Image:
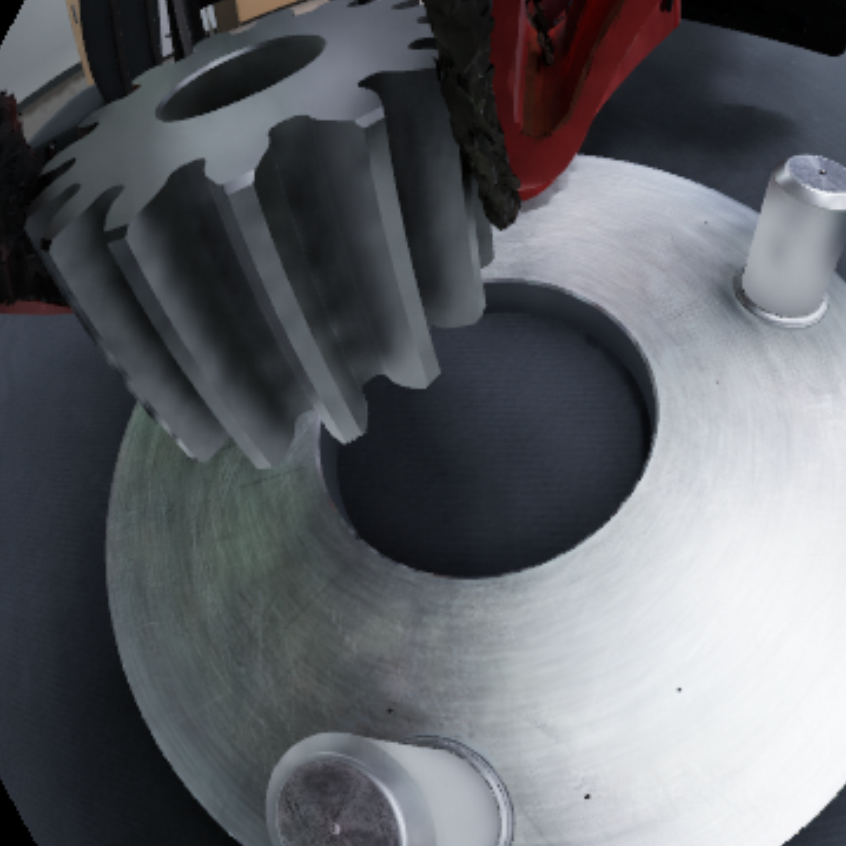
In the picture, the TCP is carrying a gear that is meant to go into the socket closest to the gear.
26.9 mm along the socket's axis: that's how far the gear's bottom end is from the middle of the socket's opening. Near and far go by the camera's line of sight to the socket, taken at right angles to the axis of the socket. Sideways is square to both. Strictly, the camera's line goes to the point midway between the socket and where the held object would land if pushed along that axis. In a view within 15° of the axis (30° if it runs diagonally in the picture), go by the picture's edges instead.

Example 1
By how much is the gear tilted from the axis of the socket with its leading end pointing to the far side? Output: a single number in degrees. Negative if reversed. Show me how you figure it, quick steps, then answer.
If it were straight, the gear would be seen about 53° from end-on
It's seen about 53° from end-on
Its tail end leans 53 - 53 = 0°
Answer: 0
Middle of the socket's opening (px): [479, 402]
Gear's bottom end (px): [307, 294]
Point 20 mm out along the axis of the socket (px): [454, 300]
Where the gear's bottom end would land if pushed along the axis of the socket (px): [376, 434]
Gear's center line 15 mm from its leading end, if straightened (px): [263, 175]
